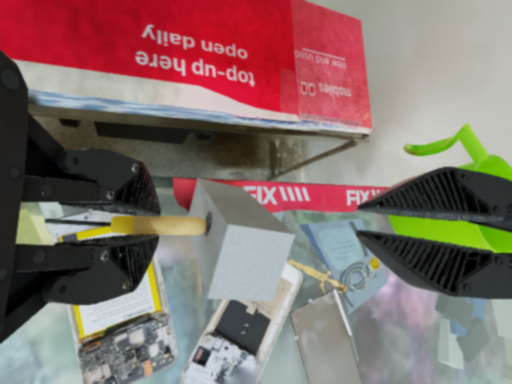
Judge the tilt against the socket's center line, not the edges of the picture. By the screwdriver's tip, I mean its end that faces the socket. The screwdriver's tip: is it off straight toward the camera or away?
Away, by 3°.

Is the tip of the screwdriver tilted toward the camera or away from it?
away

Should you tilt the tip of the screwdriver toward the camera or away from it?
toward

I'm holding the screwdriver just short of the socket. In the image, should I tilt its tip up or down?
Down

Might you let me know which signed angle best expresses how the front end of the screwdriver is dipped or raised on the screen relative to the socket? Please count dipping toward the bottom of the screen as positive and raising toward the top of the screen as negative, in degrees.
-7°

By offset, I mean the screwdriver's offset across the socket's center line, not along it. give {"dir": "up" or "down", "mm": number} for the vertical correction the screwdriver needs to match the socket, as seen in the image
{"dir": "up", "mm": 2.3}

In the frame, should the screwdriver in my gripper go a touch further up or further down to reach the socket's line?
up

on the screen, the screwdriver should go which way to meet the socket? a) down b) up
b
